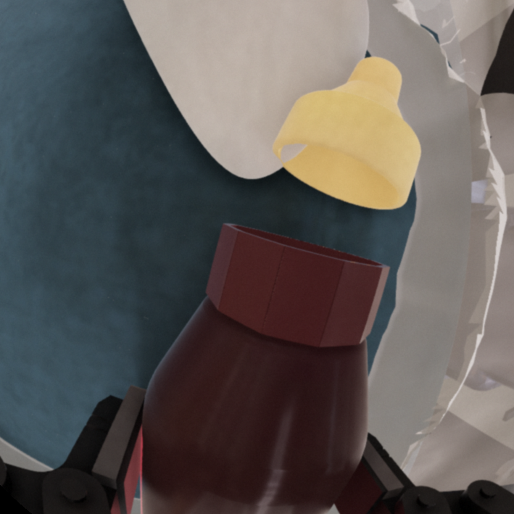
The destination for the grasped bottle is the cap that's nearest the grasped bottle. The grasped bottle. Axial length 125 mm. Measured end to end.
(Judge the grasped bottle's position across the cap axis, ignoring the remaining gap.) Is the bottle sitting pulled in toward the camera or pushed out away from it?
Pulled in toward the camera, 18.4 mm.
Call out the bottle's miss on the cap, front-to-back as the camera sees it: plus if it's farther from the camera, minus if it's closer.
-18.4 mm
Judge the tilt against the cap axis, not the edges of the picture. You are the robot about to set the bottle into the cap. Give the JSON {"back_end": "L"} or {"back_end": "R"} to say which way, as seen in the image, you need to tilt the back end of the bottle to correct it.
{"back_end": "L"}
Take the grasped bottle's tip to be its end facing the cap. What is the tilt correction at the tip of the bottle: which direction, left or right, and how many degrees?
Right, 9°
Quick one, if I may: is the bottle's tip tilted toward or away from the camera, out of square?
Toward
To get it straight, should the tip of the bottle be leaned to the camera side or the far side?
Lean it 7° to the far side.
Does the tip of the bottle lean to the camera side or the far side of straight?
It leans to the camera side, by 7°.
